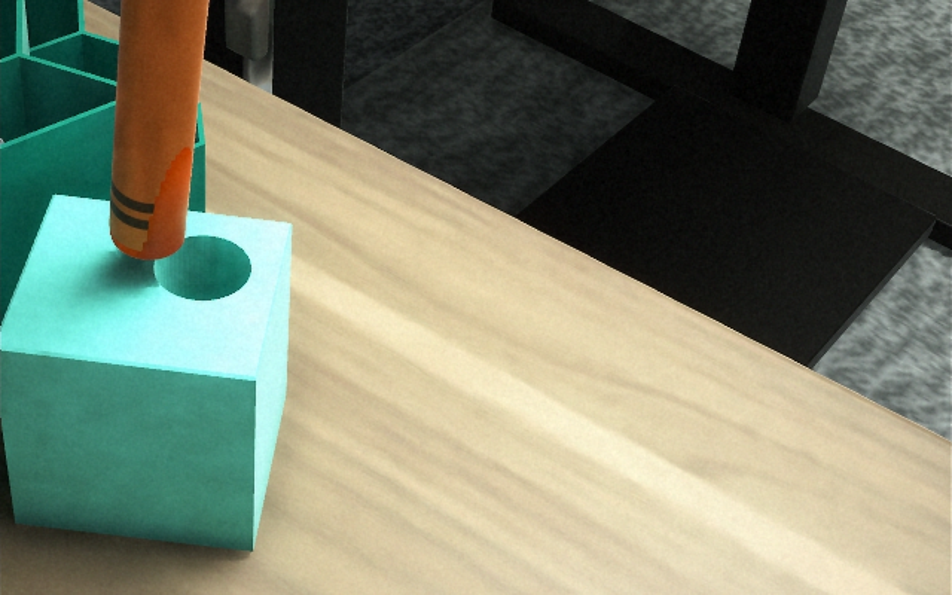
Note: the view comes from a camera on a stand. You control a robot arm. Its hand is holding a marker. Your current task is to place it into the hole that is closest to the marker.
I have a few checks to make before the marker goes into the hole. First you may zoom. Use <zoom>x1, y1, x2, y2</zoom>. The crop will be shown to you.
<zoom>0, 0, 450, 450</zoom>
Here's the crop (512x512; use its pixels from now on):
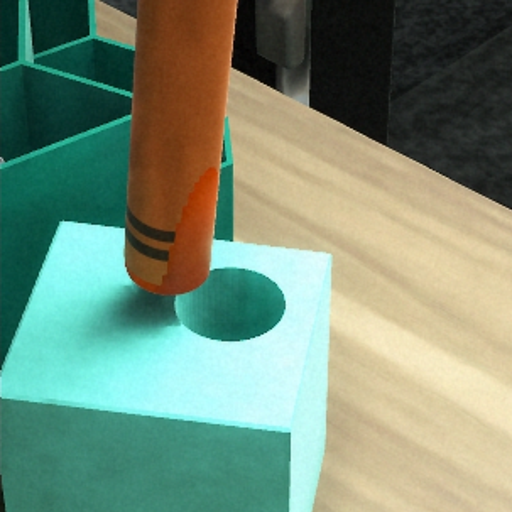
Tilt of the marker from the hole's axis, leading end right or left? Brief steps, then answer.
Leading end at [167, 267]
50 mm back along its center line: [185, 36]
If it were straight, that would be at [156, 22]
The difference has a component of 28.6 px right
At about 6.66 px/mm, that's 28.6 / 6.66 = 4.3 mm
Its upper end leans asin(4.3 / 50) = 5° that way, so its leading end points left
So: left
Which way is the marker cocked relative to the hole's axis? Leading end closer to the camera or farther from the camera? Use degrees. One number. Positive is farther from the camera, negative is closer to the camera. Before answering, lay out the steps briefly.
If it were straight, the marker would be seen about 49° from end-on
It's seen about 45° from end-on
Its upper end leans 49 - 45 = 4° closer to the camera, so its leading end points farther from the camera
So: 4
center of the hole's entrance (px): [230, 303]
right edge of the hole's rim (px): [286, 302]
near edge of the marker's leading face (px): [167, 297]
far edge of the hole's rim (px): [228, 267]
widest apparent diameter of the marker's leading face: 86 px
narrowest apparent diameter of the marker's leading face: 59 px
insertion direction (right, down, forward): [-0.10, 0.72, 0.68]
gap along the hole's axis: 7.6 mm
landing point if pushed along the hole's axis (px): [169, 299]
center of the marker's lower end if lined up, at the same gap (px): [230, 271]
